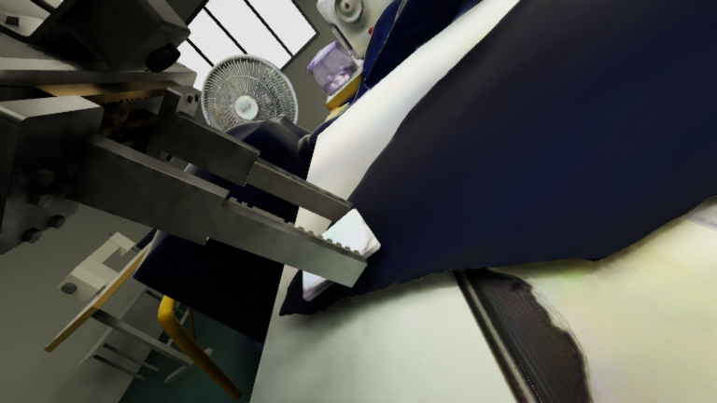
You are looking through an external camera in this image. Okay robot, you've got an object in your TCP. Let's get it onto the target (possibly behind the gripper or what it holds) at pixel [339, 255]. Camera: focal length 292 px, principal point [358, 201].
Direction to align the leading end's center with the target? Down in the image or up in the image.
down
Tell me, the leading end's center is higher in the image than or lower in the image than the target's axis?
higher
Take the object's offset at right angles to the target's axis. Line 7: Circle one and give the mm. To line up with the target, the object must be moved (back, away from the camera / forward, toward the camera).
Back, away from the camera, 1.8 mm
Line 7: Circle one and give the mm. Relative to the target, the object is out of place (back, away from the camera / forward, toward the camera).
Forward, toward the camera, 1.8 mm
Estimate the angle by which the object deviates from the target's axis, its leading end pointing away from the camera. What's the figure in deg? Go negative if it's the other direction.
0
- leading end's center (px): [338, 251]
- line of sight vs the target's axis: 62°
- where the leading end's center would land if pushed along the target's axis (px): [342, 254]
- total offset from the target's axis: 2.3 mm
